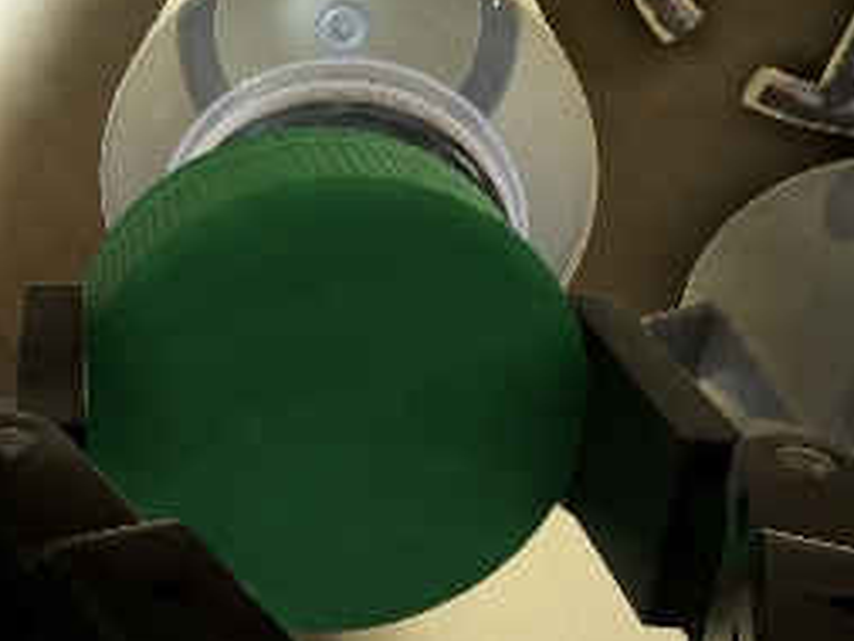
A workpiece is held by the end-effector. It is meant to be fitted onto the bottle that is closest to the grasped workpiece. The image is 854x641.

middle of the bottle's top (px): x=336, y=263
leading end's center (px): x=301, y=350
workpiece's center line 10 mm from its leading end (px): x=315, y=387
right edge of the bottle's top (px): x=518, y=274
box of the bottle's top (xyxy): [165, 98, 516, 414]
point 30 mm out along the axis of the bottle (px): x=332, y=357
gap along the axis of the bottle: 25.6 mm
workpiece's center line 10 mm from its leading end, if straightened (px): x=298, y=387
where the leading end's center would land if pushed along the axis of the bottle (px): x=307, y=272

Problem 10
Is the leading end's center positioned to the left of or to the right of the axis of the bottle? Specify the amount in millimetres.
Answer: 3.9 mm left

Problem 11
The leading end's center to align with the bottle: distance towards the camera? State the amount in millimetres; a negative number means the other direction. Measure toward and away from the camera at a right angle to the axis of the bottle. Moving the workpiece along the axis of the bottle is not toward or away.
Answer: 1.6

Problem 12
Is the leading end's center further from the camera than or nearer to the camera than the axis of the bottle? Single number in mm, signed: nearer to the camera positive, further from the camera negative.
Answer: -1.6

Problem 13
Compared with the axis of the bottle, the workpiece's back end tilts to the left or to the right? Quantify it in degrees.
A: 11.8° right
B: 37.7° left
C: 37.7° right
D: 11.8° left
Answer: A

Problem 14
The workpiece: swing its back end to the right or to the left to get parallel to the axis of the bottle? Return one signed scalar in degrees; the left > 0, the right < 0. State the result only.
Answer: 11.8

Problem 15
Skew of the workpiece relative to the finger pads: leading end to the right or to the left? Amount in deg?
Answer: 0.6° left
